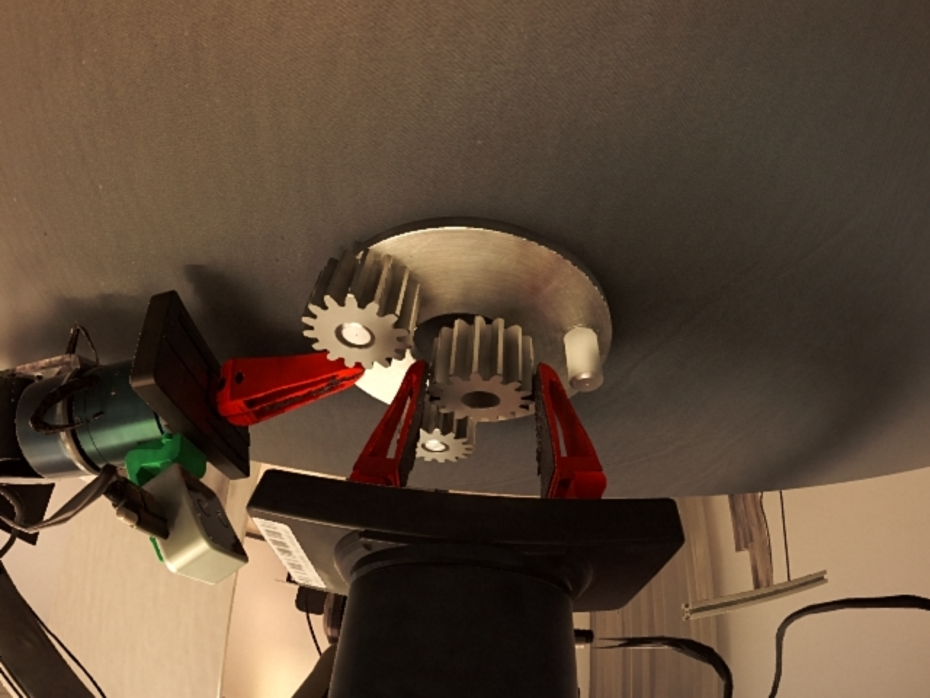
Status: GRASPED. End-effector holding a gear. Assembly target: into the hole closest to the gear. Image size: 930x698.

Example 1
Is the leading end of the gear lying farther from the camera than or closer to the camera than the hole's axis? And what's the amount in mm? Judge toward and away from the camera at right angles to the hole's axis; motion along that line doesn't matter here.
14.6 mm closer

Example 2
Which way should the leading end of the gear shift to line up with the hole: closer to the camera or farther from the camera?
Farther

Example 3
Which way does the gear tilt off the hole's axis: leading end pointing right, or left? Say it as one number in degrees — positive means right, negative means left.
0
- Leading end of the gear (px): (483, 346)
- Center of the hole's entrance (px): (463, 351)
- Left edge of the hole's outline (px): (409, 347)
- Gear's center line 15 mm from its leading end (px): (482, 377)
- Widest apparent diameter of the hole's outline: 109 px
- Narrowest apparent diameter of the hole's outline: 68 px
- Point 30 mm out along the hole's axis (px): (459, 406)
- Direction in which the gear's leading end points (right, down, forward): [0.07, -0.82, 0.56]

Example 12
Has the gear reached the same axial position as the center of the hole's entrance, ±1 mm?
No
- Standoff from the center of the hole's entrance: 8.6 mm
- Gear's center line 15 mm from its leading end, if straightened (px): (482, 375)
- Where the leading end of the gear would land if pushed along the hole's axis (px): (484, 331)
